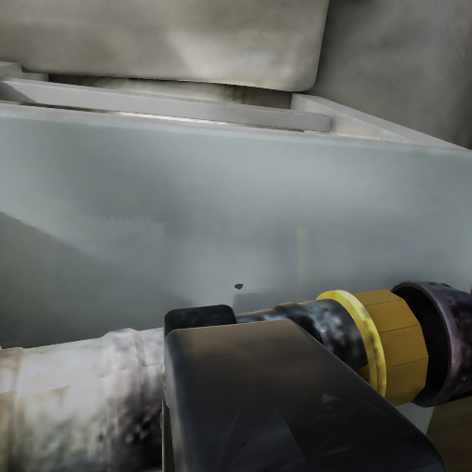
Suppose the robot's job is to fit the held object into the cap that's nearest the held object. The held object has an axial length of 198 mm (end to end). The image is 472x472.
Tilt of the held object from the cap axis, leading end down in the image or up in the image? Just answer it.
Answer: up

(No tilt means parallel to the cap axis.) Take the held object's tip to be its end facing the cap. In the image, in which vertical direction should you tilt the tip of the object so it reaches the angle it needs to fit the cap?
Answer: Down

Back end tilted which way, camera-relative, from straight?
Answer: Toward the camera.

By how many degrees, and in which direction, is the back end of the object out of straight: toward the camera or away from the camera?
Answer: 4°, toward the camera

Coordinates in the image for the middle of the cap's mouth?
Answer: (410, 341)

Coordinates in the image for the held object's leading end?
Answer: (388, 343)

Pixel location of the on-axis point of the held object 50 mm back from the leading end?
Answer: (281, 368)

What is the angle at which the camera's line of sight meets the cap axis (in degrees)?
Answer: 54 degrees

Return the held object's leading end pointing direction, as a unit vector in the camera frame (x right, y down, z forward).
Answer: [0.88, -0.02, 0.47]

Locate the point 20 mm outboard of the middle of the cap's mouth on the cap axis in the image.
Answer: (371, 344)

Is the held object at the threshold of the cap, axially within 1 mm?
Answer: no

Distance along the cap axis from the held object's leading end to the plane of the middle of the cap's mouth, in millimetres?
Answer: 11.6 mm

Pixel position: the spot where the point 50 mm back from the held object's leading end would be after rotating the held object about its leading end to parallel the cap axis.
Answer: (277, 352)

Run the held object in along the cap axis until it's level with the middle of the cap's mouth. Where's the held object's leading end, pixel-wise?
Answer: (411, 341)
